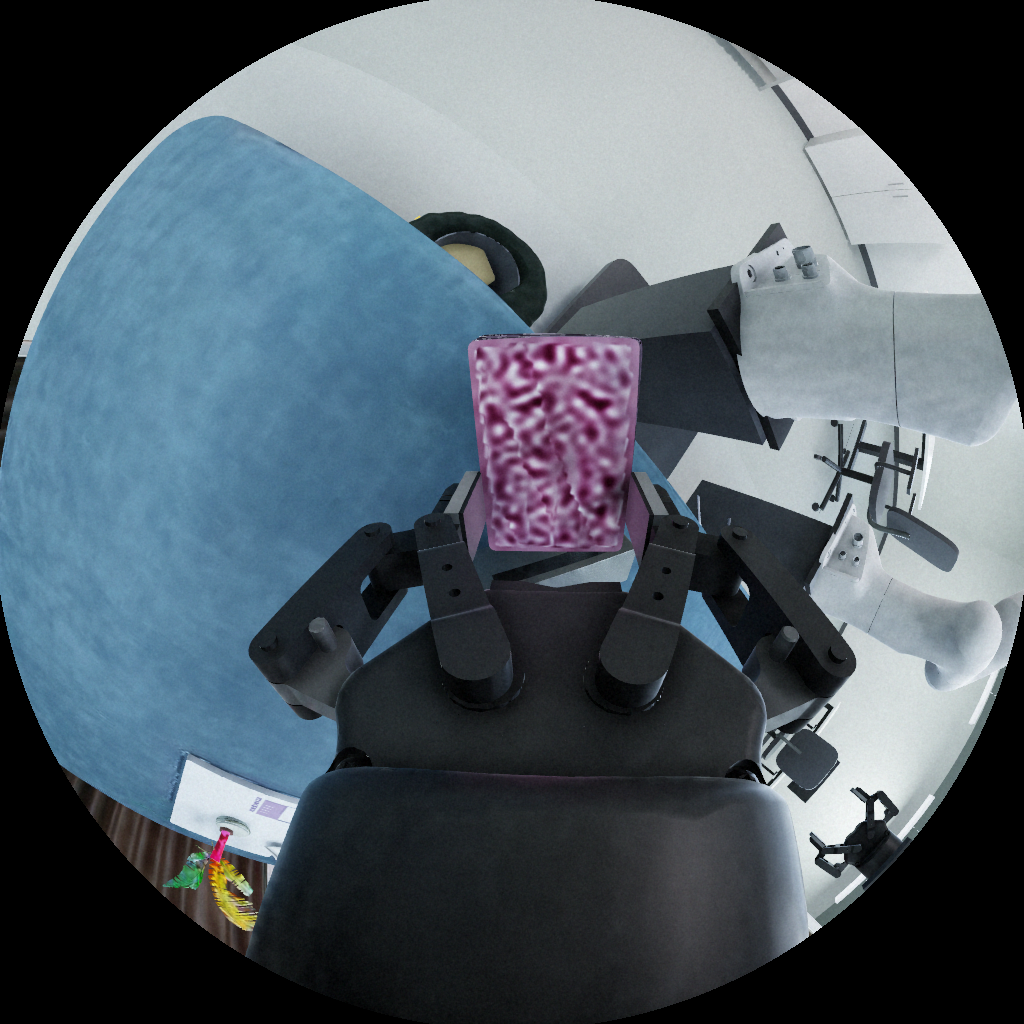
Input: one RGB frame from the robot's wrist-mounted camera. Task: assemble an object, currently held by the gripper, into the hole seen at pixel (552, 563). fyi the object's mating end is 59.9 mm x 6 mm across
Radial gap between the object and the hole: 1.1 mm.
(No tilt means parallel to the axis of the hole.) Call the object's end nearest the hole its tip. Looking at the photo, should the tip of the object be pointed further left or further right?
It should be pointed further left.
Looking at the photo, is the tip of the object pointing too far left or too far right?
It's pointing too far right.
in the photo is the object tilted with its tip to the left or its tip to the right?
right
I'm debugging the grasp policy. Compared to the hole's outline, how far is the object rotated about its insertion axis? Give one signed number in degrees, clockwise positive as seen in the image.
28°
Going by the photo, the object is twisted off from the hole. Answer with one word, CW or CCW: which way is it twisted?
CW
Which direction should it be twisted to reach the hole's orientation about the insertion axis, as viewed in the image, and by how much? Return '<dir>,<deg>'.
counterclockwise,28
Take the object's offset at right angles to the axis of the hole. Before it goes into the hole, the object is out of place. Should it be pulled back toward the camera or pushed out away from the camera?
Pushed out
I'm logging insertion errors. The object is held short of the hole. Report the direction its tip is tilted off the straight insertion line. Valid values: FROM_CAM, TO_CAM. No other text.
TO_CAM
